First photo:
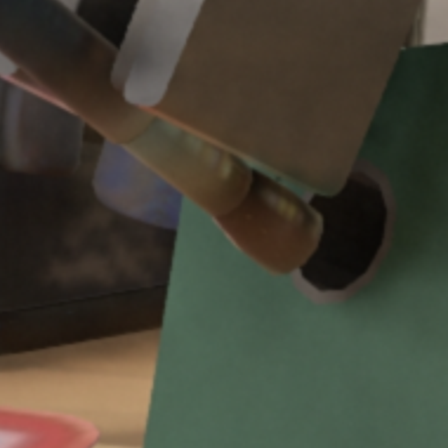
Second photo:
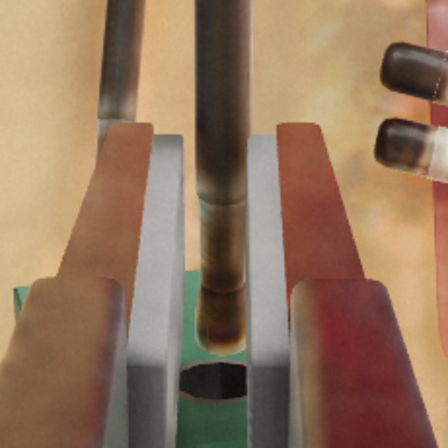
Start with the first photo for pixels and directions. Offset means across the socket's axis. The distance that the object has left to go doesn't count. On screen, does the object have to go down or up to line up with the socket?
Up
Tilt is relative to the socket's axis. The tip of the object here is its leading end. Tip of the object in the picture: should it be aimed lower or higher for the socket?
higher
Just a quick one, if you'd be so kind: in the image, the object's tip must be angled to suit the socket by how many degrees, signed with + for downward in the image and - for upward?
-14.1°
